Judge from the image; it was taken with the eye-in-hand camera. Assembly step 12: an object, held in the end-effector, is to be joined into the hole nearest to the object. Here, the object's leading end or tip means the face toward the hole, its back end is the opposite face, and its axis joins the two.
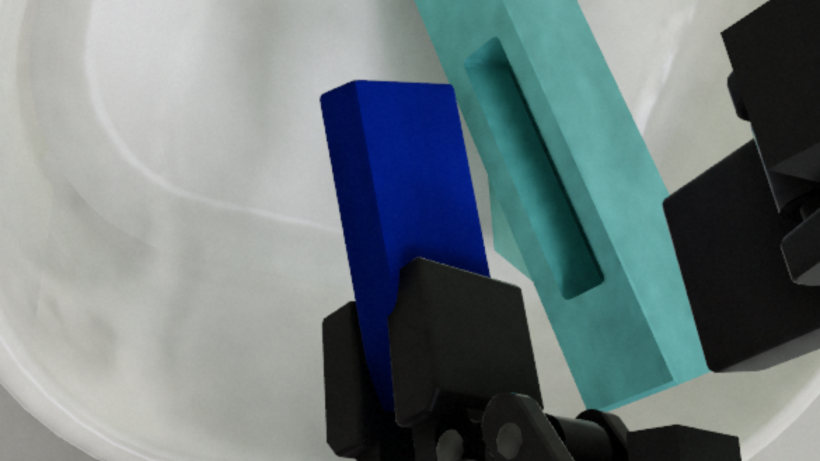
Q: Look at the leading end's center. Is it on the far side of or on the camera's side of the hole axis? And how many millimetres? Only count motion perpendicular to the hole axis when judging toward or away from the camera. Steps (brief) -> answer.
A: Leading end at (463, 233), hole at (530, 165)
Gap along the axis ≈ 18.4 mm
Pushed straight in, it lands at (540, 223)
Its miss has a component of 4.5 px towards the camera
Scale that way ≈ 5.13 px/mm
Offset = 4.5 / 5.13 = 0.9 mm
=> 0.9 mm to the camera's side
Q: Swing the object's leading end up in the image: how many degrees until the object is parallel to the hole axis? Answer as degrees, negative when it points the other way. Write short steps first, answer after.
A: Leading end at (463, 233)
10 mm back along its center line: (415, 239)
If it were straight, that would be at (415, 240)
The difference has a component of 0.2 px up in the image
At about 7.38 px/mm, that's 0.2 / 7.38 = 0.0 mm
Its back end leans asin(0.0 / 10) = 0° that way
=> 0
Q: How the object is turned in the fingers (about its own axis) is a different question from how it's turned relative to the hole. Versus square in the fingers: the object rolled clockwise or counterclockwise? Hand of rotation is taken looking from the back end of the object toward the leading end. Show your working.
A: Across its leading end, its midline runs from (435, 89) to (491, 382)
Square in the fingers, that would run from (409, 105) to (523, 373)
So it's rolled about 16° clockwise
=> Clockwise
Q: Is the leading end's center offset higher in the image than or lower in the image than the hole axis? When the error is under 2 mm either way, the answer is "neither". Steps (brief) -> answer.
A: Leading end at (463, 233), hole at (530, 165)
Gap along the axis ≈ 18.4 mm
Pushed straight in, it lands at (540, 223)
Its miss has a component of 58.6 px down in the image
Scale that way ≈ 6.35 px/mm
Offset = 58.6 / 6.35 = 9.2 mm
=> Lower
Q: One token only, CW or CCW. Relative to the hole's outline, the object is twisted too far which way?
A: CW
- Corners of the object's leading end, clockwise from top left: (416, 96), (455, 81), (513, 380), (471, 383)
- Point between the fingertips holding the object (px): (417, 286)
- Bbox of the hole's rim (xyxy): [461, 33, 606, 302]
